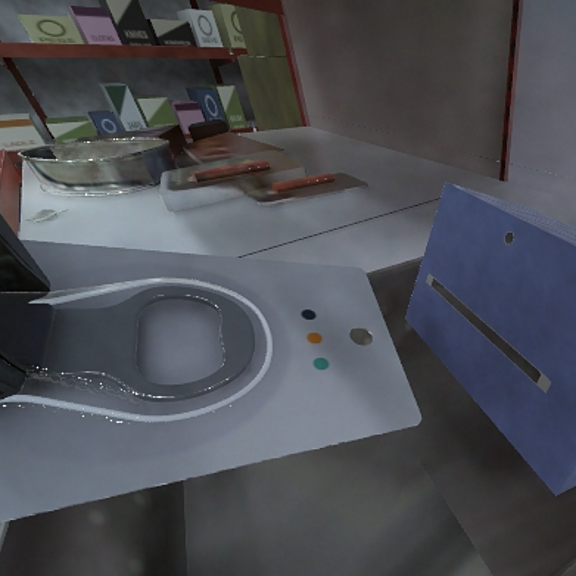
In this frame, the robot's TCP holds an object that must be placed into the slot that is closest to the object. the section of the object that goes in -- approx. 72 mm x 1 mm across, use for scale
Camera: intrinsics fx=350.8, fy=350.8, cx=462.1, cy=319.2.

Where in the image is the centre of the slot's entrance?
(476, 321)
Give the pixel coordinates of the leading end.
(389, 335)
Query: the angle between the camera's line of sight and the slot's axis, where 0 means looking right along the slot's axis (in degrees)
49
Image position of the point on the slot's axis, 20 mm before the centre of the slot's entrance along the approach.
(436, 322)
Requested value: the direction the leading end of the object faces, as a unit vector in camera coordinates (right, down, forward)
[0.78, -0.01, 0.63]
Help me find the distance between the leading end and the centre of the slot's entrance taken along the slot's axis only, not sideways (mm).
34.5
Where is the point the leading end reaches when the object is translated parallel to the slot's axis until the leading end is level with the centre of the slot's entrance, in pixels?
(461, 333)
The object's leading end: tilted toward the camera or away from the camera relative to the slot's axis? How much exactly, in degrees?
0 deg
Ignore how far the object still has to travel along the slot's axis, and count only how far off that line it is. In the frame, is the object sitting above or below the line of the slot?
Below
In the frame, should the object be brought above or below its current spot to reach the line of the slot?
Above
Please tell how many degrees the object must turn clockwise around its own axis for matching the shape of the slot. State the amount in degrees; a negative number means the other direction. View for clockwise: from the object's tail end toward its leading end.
-19
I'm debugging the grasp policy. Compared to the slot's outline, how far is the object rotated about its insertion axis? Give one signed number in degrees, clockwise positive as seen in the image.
19°
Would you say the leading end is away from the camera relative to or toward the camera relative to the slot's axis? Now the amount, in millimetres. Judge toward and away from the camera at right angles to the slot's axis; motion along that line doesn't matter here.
9.9 mm away
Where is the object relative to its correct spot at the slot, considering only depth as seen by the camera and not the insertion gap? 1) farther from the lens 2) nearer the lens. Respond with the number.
1
